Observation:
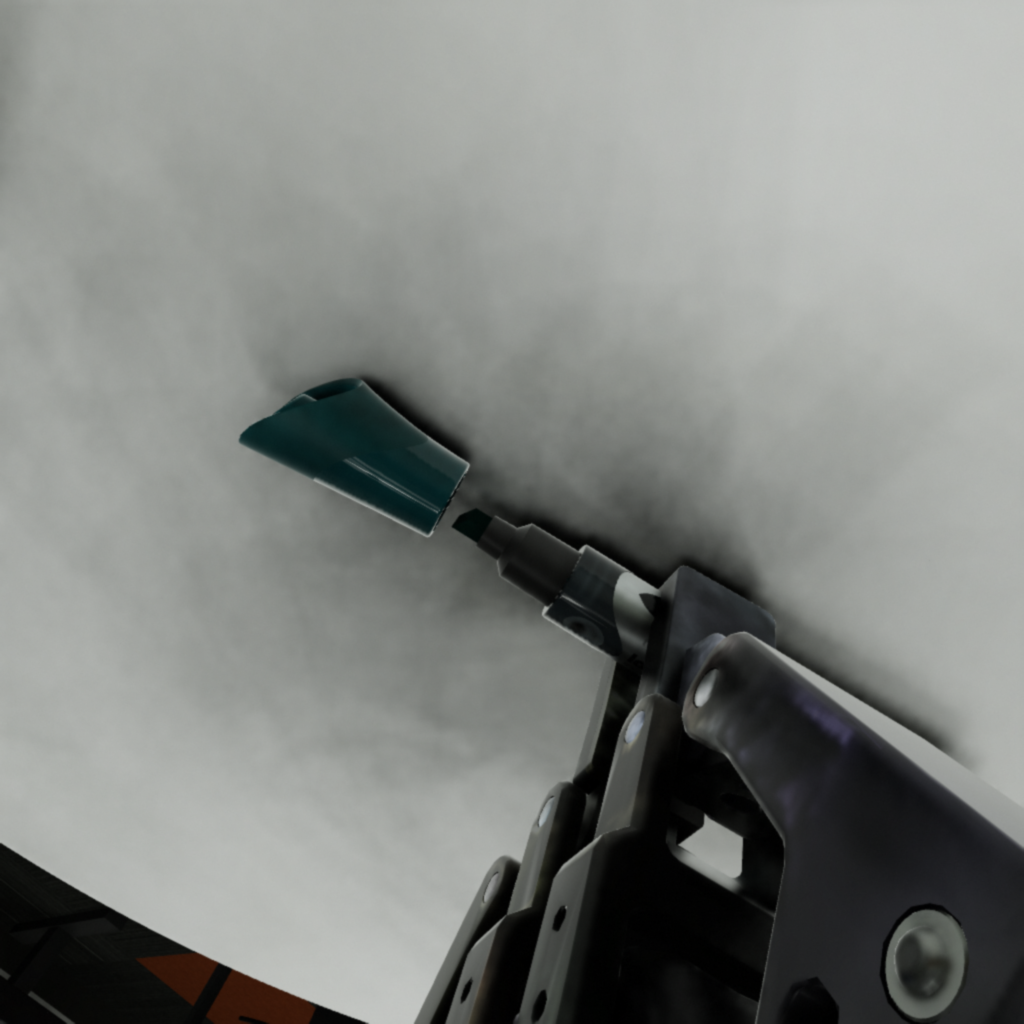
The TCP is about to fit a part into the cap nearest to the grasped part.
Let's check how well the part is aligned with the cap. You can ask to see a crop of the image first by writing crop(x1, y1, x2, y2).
crop(380, 390, 640, 650)
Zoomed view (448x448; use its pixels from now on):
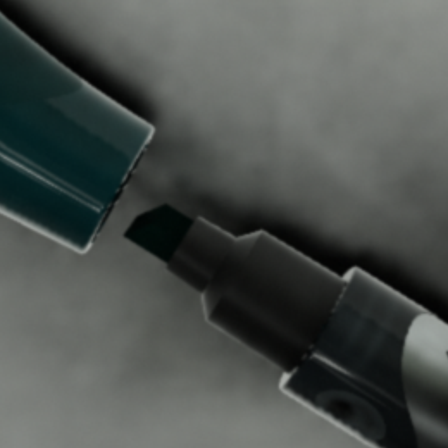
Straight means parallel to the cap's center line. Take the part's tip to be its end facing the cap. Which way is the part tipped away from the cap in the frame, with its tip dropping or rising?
rising
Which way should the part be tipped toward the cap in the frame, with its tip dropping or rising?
dropping
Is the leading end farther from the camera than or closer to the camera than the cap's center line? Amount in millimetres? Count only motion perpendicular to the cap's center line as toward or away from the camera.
Hard to tell from this view: probably between 6.0 mm closer and 18.0 mm farther. I'd look again from closer, or from another side.
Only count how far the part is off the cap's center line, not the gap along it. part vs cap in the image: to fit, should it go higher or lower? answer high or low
high
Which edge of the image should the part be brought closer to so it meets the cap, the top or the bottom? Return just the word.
top
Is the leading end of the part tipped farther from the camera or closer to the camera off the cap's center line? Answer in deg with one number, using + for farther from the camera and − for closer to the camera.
+3
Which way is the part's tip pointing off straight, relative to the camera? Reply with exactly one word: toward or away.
away
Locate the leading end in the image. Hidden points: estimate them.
(133, 218)
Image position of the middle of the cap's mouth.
(120, 191)
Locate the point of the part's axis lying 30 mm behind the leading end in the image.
(357, 357)
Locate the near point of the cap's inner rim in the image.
(118, 190)
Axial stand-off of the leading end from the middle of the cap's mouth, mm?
2.8 mm
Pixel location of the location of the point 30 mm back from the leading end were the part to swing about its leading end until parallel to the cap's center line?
(361, 344)
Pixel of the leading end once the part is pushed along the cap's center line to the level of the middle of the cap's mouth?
(112, 206)
